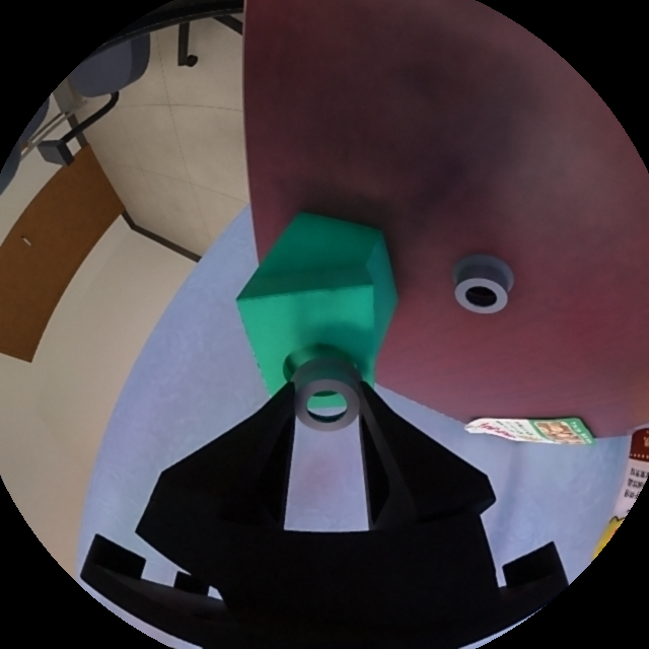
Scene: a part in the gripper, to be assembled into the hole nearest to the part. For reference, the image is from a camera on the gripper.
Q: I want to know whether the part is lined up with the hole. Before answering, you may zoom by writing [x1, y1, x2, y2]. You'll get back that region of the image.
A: [230, 290, 390, 450]
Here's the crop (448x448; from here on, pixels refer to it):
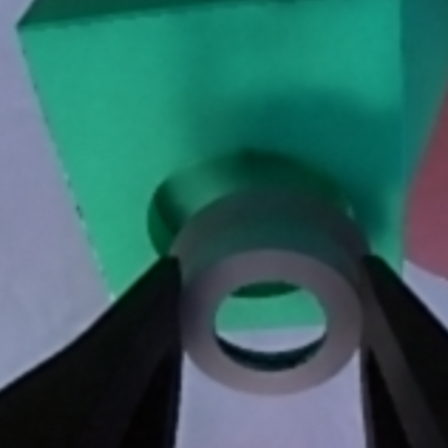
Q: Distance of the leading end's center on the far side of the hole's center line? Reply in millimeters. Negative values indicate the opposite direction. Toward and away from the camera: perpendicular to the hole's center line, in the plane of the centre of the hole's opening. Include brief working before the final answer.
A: Leading end at [270, 279], hole at [250, 231]
Gap along the axis ≈ 7.8 mm
Pushed straight in, it lands at [271, 248]
Its miss has a component of 17.2 px away from the camera
Scale that way ≈ 3.72 px/mm
Offset = 17.2 / 3.72 = 4.6 mm
So: 4.6
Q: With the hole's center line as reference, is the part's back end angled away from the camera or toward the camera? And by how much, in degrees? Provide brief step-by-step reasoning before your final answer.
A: Leading end at [270, 279]
10 mm back along its center line: [270, 310]
If it were straight, that would be at [270, 321]
The difference has a component of 9.3 px toward the camera
At about 3.6 px/mm, that's 9.3 / 3.6 = 2.6 mm
Its back end leans asin(2.6 / 10) = 15° that way, so its leading end points away from the camera
So: Toward, 15 degrees
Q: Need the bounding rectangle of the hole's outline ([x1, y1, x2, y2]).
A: [147, 148, 354, 298]
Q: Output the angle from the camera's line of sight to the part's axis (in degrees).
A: 33 degrees
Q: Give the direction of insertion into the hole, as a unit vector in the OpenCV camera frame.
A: [0.01, -0.54, 0.84]
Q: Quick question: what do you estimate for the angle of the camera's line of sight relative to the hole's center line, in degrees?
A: 44 degrees
